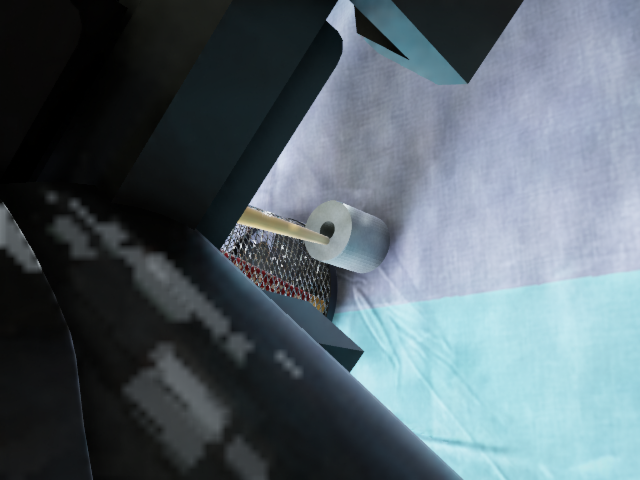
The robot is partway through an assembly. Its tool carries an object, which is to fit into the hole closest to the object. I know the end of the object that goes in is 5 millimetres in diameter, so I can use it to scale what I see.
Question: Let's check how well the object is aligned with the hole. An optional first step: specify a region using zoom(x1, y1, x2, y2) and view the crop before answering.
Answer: zoom(270, 190, 370, 290)
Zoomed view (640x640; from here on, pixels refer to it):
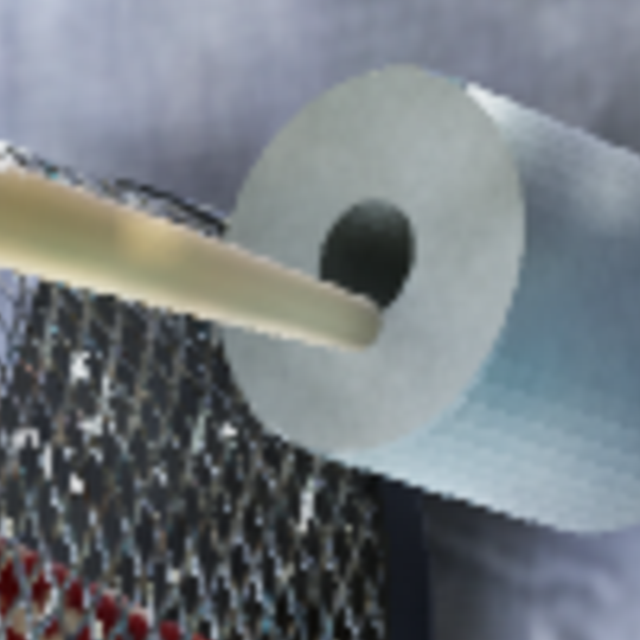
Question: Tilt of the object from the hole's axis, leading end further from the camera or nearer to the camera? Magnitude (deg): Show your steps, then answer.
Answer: If it were straight, the object would be seen about 42° from end-on
It's seen about 26° from end-on
Its rear end leans 42 - 26 = 16° nearer to the camera, so its leading end points further from the camera
Answer: Further, 16°
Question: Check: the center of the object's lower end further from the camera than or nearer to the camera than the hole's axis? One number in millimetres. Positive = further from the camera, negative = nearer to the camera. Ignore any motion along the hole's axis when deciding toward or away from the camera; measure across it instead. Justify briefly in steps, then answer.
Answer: Leading end at (362, 326), hole at (366, 259)
Gap along the axis ≈ 4.9 mm
Pushed straight in, it lands at (406, 341)
Its miss has a component of 65.3 px nearer to the camera
Scale that way ≈ 10.54 px/mm
Offset = 65.3 / 10.54 = 6.2 mm
Answer: -6.2
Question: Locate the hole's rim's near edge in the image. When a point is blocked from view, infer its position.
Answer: (410, 274)
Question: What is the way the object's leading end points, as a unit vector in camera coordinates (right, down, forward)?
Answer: [0.43, 0.13, 0.89]
